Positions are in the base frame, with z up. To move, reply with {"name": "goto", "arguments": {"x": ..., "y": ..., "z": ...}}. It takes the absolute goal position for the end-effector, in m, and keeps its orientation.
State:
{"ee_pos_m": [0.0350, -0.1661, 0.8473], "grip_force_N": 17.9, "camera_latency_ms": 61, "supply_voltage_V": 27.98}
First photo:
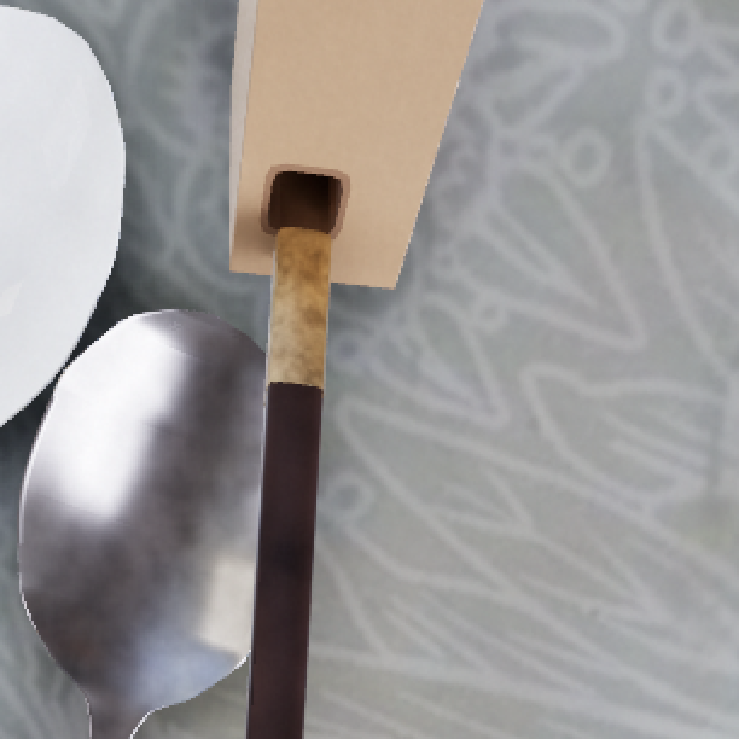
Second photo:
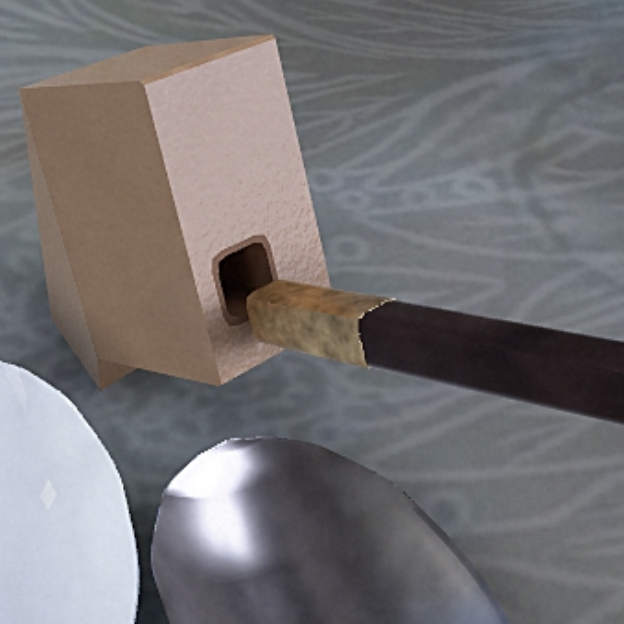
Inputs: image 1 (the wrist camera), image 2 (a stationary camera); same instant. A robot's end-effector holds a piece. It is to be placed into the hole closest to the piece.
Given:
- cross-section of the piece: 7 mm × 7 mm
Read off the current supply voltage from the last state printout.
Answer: 27.98 V

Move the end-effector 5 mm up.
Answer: {"name": "goto", "arguments": {"x": 0.0350, "y": -0.1661, "z": 0.8523}}
